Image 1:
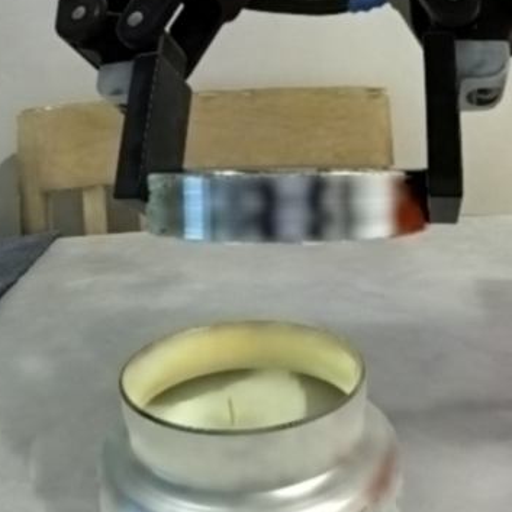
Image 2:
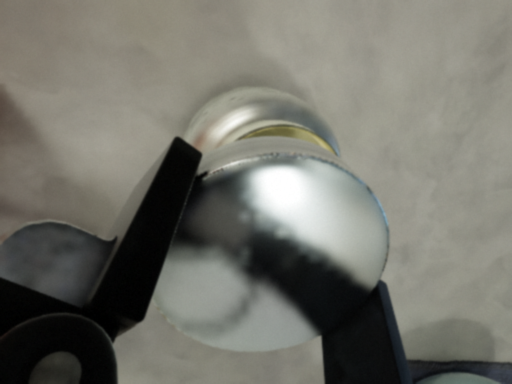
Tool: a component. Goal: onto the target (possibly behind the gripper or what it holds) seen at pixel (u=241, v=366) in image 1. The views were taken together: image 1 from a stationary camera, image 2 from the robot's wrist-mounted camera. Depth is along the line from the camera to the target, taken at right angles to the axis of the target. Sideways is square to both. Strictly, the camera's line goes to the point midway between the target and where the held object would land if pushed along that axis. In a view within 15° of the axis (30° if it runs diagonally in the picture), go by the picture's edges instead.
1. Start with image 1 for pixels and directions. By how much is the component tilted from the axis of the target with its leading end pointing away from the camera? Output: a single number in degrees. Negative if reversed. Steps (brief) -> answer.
If it were straight, the component would be seen about 78° from end-on
It's seen about 83° from end-on
Its back end leans 83 - 78 = 5° further from the camera, so its leading end points nearer to the camera
So: -5

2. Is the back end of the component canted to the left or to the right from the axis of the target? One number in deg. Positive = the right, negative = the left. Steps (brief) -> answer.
Leading end at [287, 224]
10 mm back along its center line: [287, 179]
If it were straight, that would be at [286, 180]
The difference has a component of 1.1 px to the right
At about 4.47 px/mm, that's 1.1 / 4.47 = 0.2 mm
Its back end leans asin(0.2 / 10) = 1° that way, so its leading end points to the left
So: 1

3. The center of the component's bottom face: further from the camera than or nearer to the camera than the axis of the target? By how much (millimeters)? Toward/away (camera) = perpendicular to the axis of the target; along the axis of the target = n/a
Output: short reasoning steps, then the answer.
Image 1: leading end at [287, 224], target at [241, 366]
Image 2: leading end at [264, 241], target at [277, 198]
Let g be the gap along the axis, d the offset away from image 1's camera, and s the offset to the right in image 1
s ≈ 12.3 mm
In image 1 it looks 31.2 mm out along the axis: 0.9 g + 0.44 d - 0.02 s = 31.2
In image 2 it looks -10.3 mm across the axis (right is positive): -0.82 d - 0.57 s = -10.3
Solving: g = 33.0 mm, d = 4.0 mm
So: 4.0 mm further

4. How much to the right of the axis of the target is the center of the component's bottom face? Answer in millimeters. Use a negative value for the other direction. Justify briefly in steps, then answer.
Leading end at [287, 224], target at [241, 366]
Gap along the axis ≈ 33.0 mm
Pushed straight on, it lands at [292, 356]
Its miss has a component of 51.0 px to the right
Scale that way ≈ 4.15 px/mm
Offset = 51.0 / 4.15 = 12.3 mm
So: 12.3
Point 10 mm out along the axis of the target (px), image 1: [239, 327]
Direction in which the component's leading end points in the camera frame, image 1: [0.02, 0.98, 0.21]
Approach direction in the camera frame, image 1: [0.04, 0.95, 0.30]
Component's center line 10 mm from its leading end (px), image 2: [270, 264]
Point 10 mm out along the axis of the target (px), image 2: [284, 208]
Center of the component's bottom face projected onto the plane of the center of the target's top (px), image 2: [246, 198]
